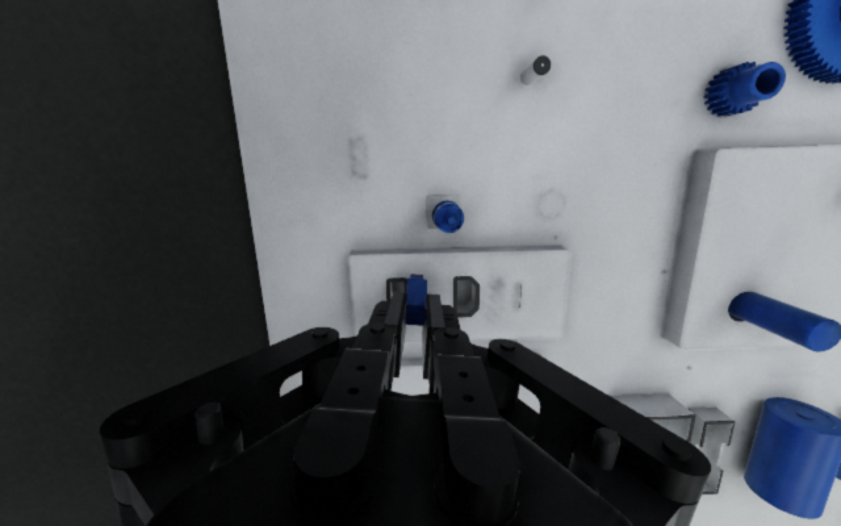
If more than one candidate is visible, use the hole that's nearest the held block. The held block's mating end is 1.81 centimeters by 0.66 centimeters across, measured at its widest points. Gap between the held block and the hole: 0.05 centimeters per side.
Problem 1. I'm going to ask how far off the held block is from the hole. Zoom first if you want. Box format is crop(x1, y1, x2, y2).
crop(350, 210, 490, 350)
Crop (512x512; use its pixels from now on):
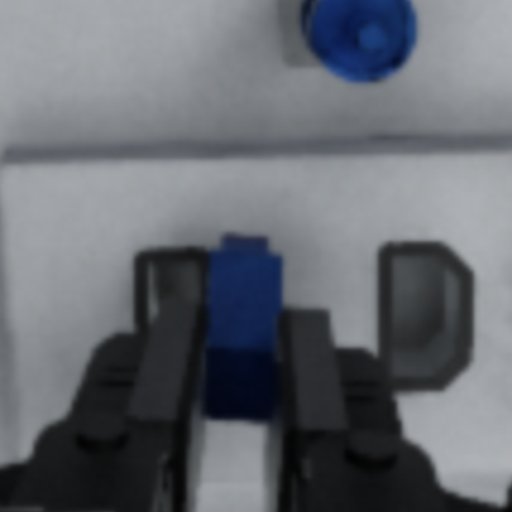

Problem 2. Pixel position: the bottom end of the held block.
[240, 293]

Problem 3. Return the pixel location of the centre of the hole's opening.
[175, 326]

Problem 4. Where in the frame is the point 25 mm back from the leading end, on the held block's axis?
[239, 377]

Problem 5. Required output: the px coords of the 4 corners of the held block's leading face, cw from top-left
[222, 232], [268, 235], [259, 352], [213, 349]

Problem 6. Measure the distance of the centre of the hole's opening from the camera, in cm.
18.2 cm

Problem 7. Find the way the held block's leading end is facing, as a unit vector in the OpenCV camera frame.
[-0.01, -0.33, 0.94]

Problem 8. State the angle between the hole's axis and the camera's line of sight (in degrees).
21°

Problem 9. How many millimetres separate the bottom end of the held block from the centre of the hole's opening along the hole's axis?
6 mm

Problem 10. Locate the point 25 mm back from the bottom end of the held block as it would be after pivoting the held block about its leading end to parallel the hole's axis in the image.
[242, 360]

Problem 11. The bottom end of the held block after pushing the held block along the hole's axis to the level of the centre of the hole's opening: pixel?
[240, 279]

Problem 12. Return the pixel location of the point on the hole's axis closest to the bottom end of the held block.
[173, 341]

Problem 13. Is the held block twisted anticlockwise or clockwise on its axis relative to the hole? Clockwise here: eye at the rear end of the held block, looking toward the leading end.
Clockwise

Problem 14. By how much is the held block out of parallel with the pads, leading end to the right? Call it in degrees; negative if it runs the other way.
-1

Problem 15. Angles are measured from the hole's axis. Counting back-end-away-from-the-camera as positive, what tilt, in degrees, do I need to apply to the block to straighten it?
-5 degrees

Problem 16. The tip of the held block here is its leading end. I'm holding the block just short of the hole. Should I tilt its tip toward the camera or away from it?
Away from the camera.

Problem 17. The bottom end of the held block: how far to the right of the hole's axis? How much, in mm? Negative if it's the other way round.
+9

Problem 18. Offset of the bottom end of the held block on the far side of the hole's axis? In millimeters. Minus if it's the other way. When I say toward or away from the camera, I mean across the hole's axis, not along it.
-8

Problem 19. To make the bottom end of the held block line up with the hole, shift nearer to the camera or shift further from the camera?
Further

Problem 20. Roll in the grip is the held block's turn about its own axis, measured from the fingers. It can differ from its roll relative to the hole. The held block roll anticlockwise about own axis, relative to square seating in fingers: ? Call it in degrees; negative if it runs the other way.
-1
